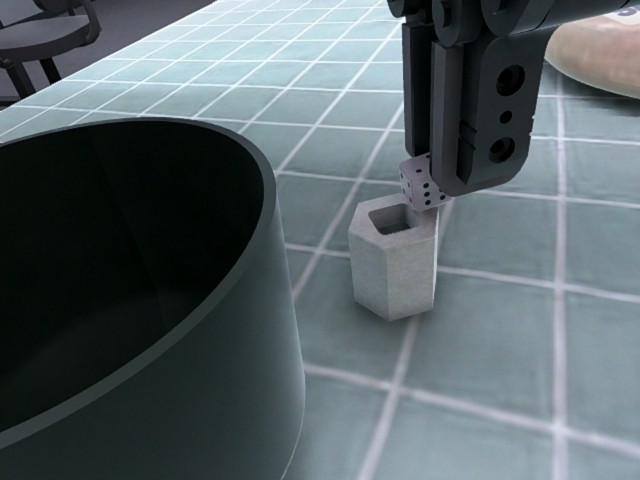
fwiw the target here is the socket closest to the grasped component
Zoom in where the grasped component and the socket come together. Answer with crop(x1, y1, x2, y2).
crop(320, 110, 510, 300)
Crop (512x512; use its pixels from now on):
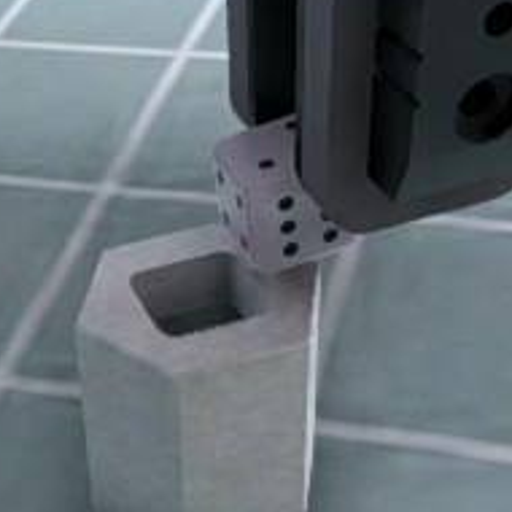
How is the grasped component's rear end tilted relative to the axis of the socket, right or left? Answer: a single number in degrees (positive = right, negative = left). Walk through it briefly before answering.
Bottom at [289, 237]
10 mm back along its center line: [281, 156]
If it were straight, that would be at [291, 152]
The difference has a component of 10.5 px left
At about 10.36 px/mm, that's 10.5 / 10.36 = 1.0 mm
Its rear end leans asin(1.0 / 10) = 6° that way, so its bottom points right
Final answer: -6
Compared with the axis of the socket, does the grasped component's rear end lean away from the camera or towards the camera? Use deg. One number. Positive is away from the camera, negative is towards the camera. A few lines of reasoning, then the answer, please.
If it were straight, the grasped component would be seen about 56° from end-on
It's seen about 54° from end-on
Its rear end leans 56 - 54 = 2° towards the camera, so its bottom points away from the camera
Final answer: -2
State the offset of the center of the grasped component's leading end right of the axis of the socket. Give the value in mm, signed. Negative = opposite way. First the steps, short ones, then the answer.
Bottom at [289, 237], socket at [199, 292]
Gap along the axis ≈ 2.2 mm
Pushed straight in, it lands at [289, 254]
Its miss has a component of 90.0 px right
Scale that way ≈ 9.84 px/mm
Offset = 90.0 / 9.84 = 9.1 mm
Final answer: +9.1
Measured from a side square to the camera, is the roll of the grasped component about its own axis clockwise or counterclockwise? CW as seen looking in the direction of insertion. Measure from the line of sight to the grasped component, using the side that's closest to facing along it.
Counterclockwise
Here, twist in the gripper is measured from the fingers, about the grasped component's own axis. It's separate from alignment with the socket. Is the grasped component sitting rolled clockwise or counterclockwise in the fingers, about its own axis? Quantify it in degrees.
Clockwise, 1 deg
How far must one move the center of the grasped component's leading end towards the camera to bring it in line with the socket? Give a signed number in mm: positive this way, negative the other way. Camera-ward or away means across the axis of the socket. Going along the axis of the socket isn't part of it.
+6.6
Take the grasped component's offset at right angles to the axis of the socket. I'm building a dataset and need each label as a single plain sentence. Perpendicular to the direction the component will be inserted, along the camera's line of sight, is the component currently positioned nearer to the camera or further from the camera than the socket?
It is positioned further from the camera.
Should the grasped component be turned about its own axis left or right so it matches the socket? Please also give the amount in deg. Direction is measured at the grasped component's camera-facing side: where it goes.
Right, 1 deg
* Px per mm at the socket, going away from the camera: 5.8
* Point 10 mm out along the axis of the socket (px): [196, 209]
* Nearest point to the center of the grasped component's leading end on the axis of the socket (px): [198, 275]
